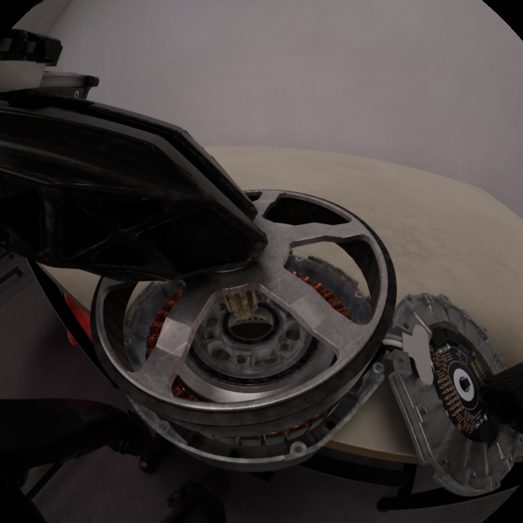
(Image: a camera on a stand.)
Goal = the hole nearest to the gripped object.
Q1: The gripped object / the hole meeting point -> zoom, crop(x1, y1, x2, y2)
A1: crop(190, 230, 310, 350)
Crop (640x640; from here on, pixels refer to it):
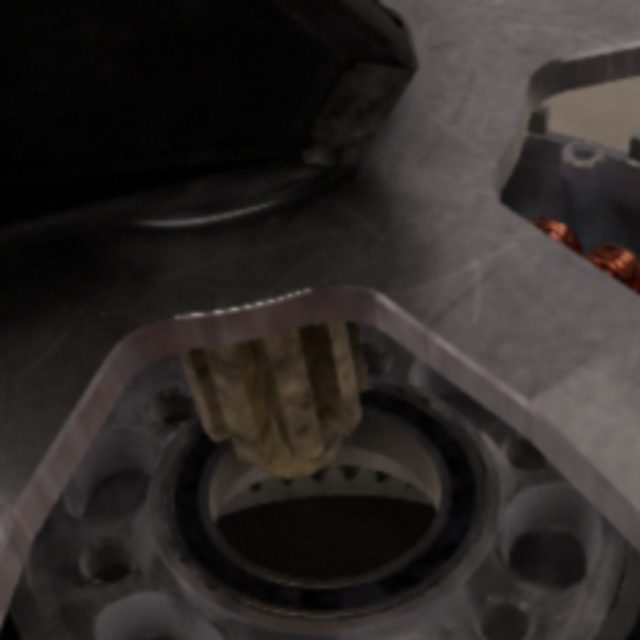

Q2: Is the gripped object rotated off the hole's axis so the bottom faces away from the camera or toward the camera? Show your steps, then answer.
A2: If it were straight, the gripped object would be seen about 44° from end-on
It's seen about 38° from end-on
Its rear end leans 44 - 38 = 6° toward the camera, so its bottom points away from the camera
=> Away

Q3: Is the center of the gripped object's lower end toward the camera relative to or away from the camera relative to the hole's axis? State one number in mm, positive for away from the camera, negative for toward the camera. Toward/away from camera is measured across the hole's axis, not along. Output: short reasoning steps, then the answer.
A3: Bottom at (294, 440), hole at (324, 487)
Gap along the axis ≈ 2.8 mm
Pushed straight in, it lands at (297, 469)
Its miss has a component of 20.0 px away from the camera
Scale that way ≈ 11.21 px/mm
Offset = 20.0 / 11.21 = 1.8 mm
=> 1.8

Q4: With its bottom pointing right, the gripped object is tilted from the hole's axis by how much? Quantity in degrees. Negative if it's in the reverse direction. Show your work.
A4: Bottom at (294, 440)
20 mm back along its center line: (238, 213)
If it were straight, that would be at (275, 183)
The difference has a component of 37.9 px left
At about 18.54 px/mm, that's 37.9 / 18.54 = 2.0 mm
Its rear end leans asin(2.0 / 20) = 6° that way, so its bottom points right
=> 6

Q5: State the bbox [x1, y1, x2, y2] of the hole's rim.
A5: [209, 407, 439, 577]

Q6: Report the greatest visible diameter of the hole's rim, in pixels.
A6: 231 px

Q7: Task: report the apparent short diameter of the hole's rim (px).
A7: 170 px

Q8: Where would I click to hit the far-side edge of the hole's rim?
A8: (318, 407)

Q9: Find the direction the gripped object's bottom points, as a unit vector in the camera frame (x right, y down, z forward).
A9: [0.10, 0.76, 0.65]

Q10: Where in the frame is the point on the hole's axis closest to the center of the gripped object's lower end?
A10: (322, 458)
